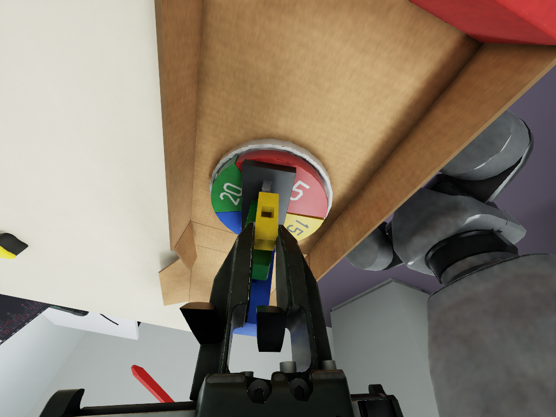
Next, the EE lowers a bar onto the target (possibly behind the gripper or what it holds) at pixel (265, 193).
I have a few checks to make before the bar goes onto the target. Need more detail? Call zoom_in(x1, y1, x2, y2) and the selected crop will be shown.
zoom_in(220, 160, 320, 260)
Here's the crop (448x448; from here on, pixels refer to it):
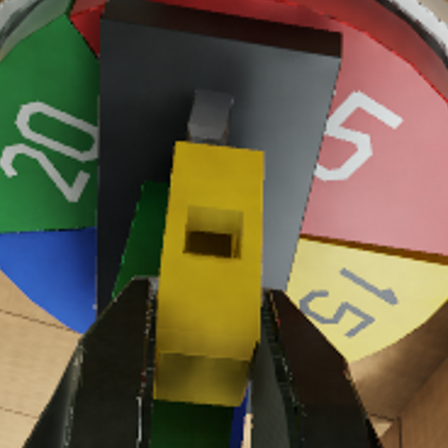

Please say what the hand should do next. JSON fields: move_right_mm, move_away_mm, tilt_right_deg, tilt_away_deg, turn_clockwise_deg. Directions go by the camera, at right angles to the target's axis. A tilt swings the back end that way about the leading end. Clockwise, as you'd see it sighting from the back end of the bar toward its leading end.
{"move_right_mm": -2.6, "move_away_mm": -2.9, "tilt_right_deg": -4, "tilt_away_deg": -4, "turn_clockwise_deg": -1}

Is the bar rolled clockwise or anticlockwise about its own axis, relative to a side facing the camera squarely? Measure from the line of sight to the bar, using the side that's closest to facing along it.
clockwise

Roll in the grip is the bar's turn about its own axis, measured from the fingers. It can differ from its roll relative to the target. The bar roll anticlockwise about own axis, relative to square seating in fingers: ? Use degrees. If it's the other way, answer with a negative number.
1.3

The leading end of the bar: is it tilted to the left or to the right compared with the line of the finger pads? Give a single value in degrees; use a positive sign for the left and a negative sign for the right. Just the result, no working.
-2.7

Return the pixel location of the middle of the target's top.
[204, 150]

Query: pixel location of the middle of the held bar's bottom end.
[215, 176]

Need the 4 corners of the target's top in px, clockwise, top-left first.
[188, 133], [223, 139], [219, 166], [185, 160]

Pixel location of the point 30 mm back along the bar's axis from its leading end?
[204, 326]

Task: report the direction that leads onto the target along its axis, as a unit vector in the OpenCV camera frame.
[0.08, -0.68, 0.73]

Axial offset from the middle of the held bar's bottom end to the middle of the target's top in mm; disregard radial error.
2.5 mm

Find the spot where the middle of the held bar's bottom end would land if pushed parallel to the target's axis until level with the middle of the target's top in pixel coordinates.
[217, 166]
